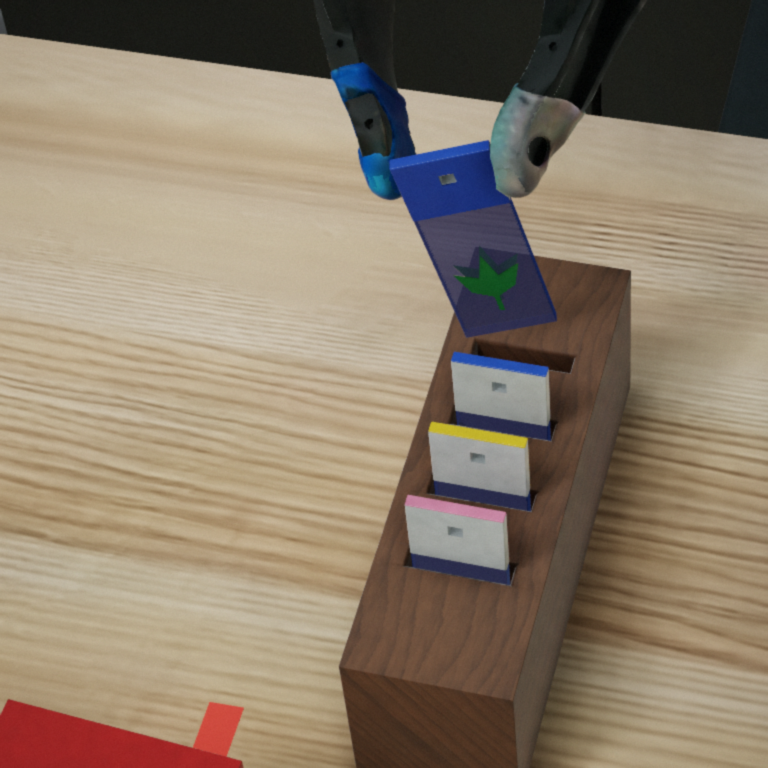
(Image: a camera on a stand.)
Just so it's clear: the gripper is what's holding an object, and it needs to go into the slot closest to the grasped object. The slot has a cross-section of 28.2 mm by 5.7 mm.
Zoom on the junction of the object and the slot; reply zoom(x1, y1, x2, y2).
zoom(220, 70, 650, 500)
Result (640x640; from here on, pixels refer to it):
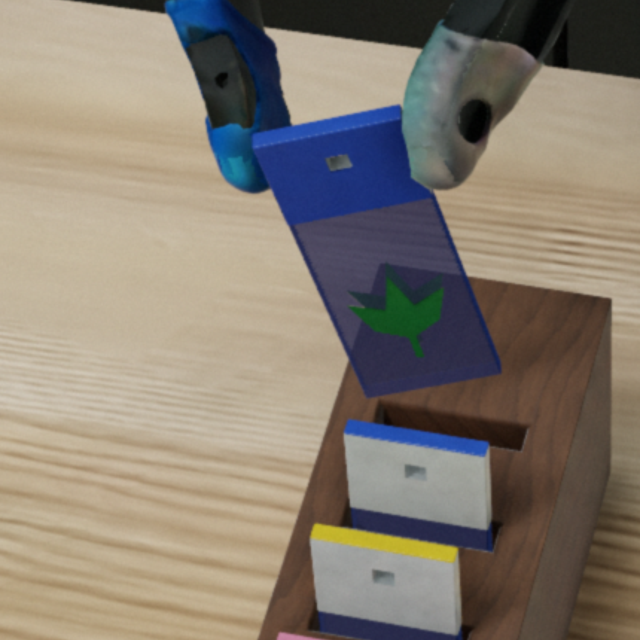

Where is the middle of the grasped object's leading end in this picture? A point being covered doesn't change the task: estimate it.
[433, 380]

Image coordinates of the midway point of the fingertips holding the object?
[335, 218]

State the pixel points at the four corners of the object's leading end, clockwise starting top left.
[365, 385], [500, 360], [501, 374], [366, 399]

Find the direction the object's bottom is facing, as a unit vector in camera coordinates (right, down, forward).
[0.28, 0.55, 0.79]

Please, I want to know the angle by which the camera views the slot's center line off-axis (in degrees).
38.8

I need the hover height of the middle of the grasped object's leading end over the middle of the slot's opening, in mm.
13.4

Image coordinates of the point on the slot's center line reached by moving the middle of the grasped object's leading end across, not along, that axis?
[449, 379]

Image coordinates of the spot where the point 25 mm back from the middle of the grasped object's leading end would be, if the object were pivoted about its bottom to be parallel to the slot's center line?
[428, 291]

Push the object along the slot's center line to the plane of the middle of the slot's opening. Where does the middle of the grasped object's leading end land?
[435, 425]

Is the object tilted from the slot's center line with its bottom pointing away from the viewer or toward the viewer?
Away

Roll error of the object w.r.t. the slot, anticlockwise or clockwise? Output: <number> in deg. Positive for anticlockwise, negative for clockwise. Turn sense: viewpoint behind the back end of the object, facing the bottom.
15.5

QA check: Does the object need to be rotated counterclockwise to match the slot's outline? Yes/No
No

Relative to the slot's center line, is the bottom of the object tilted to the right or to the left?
Right

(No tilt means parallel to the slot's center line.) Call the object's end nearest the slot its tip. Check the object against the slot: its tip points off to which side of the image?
Right

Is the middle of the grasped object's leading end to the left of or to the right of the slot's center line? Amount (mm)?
2.9 mm left

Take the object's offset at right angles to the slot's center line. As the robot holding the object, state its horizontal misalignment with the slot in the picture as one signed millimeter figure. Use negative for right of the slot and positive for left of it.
+2.9 mm

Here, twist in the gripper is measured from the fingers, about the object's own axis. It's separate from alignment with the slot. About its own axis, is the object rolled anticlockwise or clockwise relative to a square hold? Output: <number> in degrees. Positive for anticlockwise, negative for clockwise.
14.9
